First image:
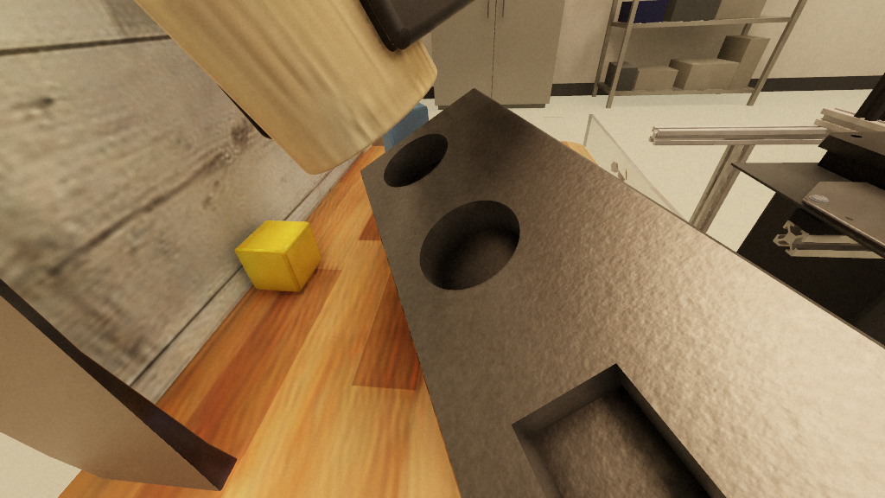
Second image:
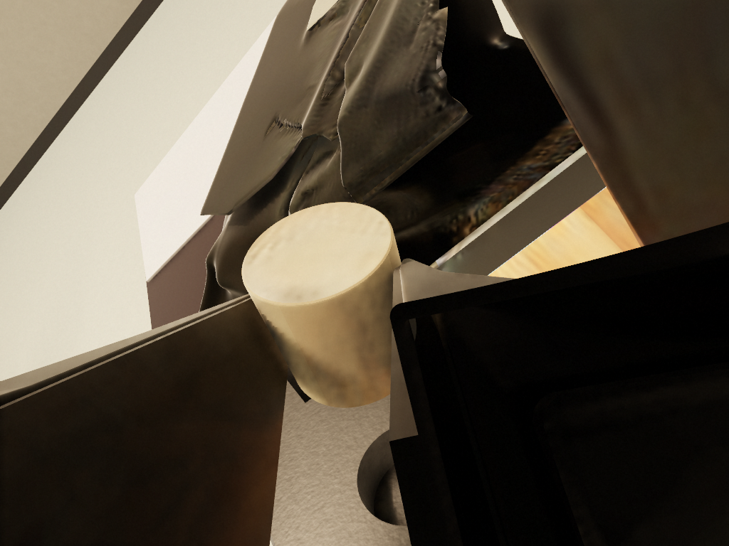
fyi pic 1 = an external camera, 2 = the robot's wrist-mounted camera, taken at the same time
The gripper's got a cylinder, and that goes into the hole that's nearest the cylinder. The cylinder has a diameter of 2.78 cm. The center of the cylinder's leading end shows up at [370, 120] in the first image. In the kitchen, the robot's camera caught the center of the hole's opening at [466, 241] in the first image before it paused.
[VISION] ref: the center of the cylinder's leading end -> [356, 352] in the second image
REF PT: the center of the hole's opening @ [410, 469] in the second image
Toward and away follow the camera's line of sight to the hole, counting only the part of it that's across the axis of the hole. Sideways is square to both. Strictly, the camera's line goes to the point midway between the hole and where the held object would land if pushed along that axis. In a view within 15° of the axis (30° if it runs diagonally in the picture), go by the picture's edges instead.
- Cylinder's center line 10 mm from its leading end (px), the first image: [327, 64]
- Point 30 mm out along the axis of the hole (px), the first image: [404, 154]
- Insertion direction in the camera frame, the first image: [0.46, 0.56, 0.69]
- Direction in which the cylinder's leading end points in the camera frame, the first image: [0.52, 0.63, 0.58]
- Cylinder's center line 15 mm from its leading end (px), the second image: [337, 304]
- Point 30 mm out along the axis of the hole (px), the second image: [372, 392]
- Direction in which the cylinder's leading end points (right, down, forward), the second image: [0.24, 0.73, 0.64]
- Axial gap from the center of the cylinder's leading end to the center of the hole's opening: 0.0398 m
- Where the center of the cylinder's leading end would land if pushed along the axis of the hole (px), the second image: [408, 459]
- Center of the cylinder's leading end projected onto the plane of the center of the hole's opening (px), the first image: [465, 250]
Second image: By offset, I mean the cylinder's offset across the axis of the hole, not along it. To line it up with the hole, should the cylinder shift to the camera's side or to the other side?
the camera's side
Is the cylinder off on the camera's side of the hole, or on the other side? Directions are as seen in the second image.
the other side
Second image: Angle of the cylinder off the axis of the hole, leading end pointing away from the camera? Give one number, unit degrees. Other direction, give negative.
+7
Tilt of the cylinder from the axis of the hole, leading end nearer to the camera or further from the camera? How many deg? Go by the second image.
7° further
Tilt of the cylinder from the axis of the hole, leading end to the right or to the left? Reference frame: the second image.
Left
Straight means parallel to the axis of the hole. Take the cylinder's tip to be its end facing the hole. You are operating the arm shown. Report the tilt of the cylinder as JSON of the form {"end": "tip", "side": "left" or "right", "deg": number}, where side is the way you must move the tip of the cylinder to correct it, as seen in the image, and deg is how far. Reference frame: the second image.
{"end": "tip", "side": "right", "deg": 3}
